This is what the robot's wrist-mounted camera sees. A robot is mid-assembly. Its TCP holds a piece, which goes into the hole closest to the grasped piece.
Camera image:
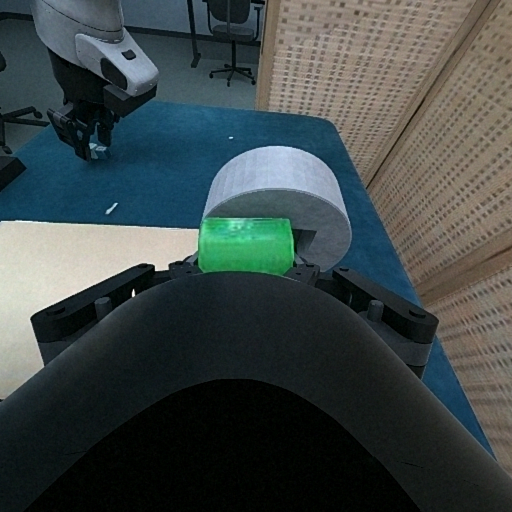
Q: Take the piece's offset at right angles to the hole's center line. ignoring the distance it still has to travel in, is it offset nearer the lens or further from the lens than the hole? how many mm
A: nearer the lens, 16 mm
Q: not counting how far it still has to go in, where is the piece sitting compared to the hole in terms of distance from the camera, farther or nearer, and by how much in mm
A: nearer, 16 mm
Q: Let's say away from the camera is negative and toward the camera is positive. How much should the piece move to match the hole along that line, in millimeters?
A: -16 mm
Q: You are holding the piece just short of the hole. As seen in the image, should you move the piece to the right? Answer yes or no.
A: Yes
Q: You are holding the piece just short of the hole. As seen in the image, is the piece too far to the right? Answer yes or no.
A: No
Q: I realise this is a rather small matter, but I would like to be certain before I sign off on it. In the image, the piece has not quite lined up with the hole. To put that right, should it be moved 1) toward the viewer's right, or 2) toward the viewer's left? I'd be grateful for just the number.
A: 1
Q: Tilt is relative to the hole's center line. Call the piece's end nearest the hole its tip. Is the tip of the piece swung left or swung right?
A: It's swung left.
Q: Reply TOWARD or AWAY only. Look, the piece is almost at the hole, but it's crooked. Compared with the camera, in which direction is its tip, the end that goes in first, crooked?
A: AWAY
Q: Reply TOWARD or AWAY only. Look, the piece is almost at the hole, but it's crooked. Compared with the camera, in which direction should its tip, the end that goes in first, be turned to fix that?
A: TOWARD
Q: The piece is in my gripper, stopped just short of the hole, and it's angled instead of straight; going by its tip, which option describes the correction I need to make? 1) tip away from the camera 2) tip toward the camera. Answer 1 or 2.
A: 2
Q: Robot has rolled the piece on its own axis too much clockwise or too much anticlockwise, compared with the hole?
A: anticlockwise
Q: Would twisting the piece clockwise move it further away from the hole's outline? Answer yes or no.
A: No
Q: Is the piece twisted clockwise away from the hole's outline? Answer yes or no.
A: No
